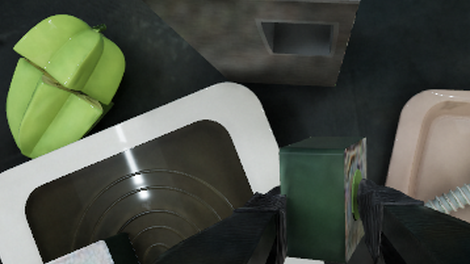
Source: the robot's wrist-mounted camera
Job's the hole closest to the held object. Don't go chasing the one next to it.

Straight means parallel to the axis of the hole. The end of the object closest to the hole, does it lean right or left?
It leans left.
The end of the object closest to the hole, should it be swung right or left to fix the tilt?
It should be swung right.
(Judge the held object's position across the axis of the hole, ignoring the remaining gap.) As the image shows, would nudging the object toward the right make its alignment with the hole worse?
Yes
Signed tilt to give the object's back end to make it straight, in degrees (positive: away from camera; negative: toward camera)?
-9°
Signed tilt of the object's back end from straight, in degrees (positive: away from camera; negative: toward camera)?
+9°
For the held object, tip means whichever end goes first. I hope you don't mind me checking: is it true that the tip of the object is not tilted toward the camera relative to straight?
No
